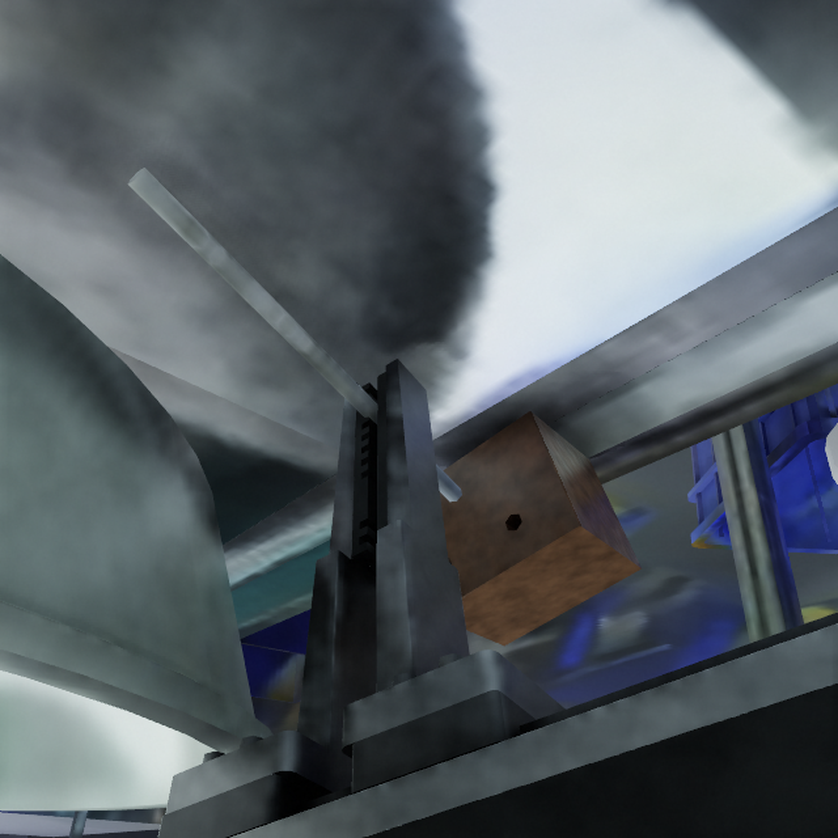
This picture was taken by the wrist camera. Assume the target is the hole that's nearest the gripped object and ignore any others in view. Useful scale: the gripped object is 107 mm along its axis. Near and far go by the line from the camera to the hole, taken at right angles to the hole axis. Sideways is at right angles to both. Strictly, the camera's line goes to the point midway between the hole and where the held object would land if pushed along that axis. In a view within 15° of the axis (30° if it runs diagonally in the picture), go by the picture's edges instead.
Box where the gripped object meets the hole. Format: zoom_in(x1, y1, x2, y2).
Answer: zoom_in(440, 450, 580, 590)
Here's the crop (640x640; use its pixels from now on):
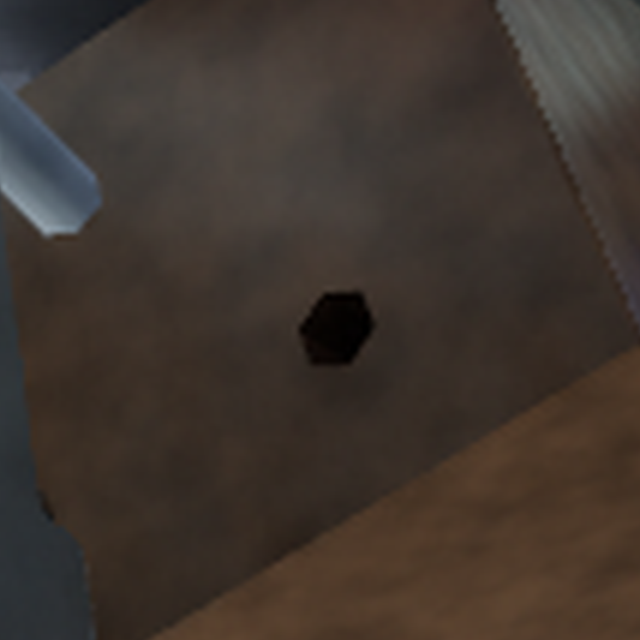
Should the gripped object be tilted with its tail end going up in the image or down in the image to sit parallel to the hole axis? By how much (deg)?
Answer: down, 10°
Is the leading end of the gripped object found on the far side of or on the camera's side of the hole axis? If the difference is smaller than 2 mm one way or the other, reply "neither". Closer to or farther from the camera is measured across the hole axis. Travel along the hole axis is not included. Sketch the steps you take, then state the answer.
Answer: Leading end at (70, 205), hole at (336, 328)
Gap along the axis ≈ 22.0 mm
Pushed straight in, it lands at (281, 334)
Its miss has a component of 43.6 px away from the camera
Scale that way ≈ 12.99 px/mm
Offset = 43.6 / 12.99 = 3.4 mm
Answer: far side
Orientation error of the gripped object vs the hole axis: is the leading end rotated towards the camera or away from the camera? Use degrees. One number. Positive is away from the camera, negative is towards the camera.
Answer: -6
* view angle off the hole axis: 38°
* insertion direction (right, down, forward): [0.62, 0.42, 0.66]
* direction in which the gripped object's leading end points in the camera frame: [0.57, 0.60, 0.56]
